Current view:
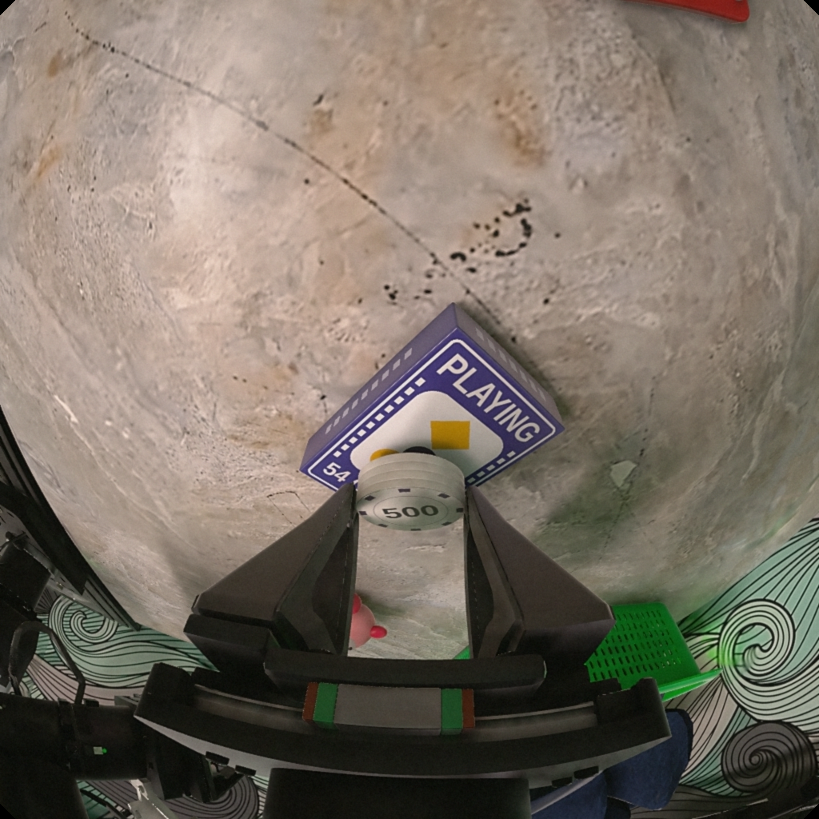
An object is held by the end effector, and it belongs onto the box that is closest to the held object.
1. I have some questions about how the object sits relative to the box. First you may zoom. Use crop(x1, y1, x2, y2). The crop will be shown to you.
crop(170, 160, 620, 610)
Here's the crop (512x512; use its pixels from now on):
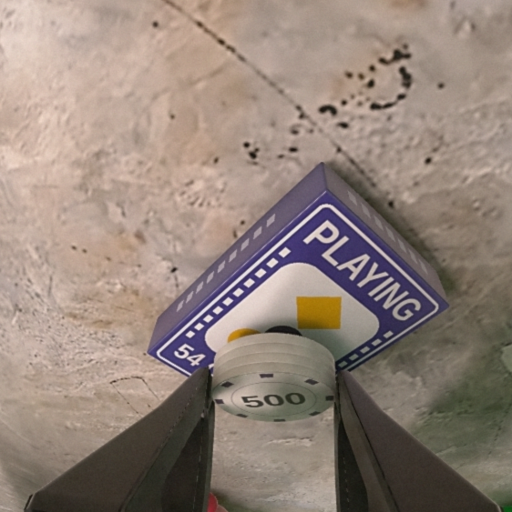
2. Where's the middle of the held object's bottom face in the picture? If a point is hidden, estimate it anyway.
(274, 364)
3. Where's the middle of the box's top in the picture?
(290, 333)
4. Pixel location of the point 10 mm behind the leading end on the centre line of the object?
(273, 391)
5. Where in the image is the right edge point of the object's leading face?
(334, 364)
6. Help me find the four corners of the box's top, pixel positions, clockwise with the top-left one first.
(144, 353), (327, 188), (451, 307), (267, 422)
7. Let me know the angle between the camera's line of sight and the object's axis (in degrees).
62
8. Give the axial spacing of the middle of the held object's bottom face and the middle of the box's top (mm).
7.3
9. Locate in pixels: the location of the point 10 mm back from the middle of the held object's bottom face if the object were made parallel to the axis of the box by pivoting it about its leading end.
(273, 387)
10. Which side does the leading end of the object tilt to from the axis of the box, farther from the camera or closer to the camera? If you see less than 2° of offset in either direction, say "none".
closer
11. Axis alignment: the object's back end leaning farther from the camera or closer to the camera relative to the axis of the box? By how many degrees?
13° farther
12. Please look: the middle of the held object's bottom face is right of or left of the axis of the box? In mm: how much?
5.3 mm left
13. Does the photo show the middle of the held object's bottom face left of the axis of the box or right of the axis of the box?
left
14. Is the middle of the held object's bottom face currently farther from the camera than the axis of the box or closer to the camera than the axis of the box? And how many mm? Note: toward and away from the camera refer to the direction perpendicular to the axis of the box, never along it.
7.3 mm farther
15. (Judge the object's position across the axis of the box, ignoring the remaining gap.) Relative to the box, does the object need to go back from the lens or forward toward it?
Forward toward the lens, 7.3 mm.
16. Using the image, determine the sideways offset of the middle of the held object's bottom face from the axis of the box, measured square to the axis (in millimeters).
9.0
